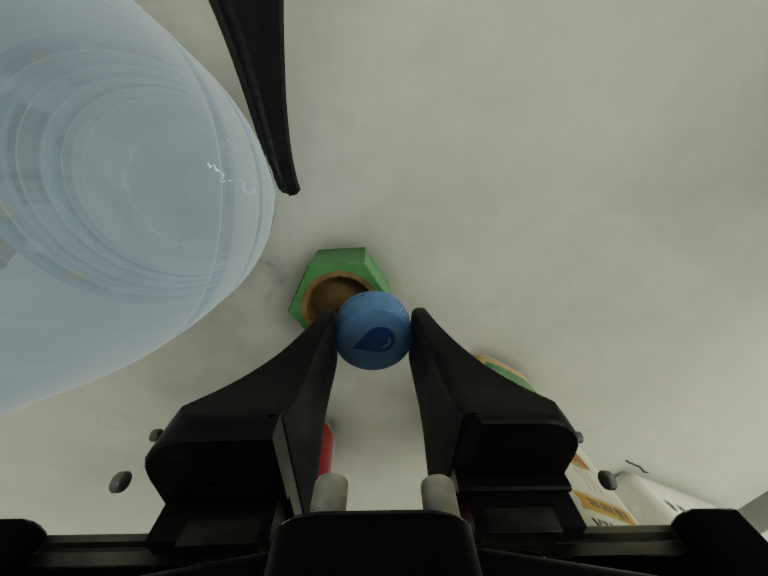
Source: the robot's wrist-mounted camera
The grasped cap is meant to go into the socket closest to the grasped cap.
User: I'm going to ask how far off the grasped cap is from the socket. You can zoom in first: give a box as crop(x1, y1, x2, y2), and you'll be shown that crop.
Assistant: crop(280, 150, 490, 360)
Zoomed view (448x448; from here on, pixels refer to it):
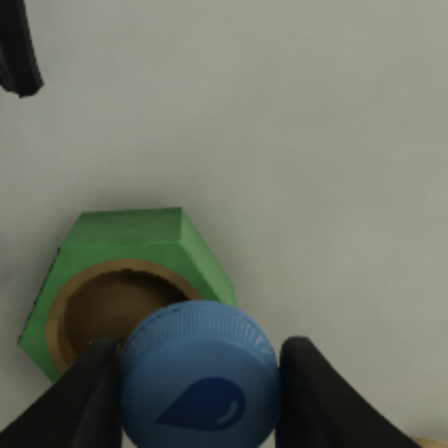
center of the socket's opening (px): (130, 337)
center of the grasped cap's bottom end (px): (198, 369)
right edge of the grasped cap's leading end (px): (274, 373)
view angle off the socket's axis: 27.3°
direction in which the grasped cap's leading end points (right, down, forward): [-0.06, -0.43, 0.90]
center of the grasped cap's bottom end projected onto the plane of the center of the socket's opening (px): (197, 338)
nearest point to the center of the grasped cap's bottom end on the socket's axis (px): (124, 368)
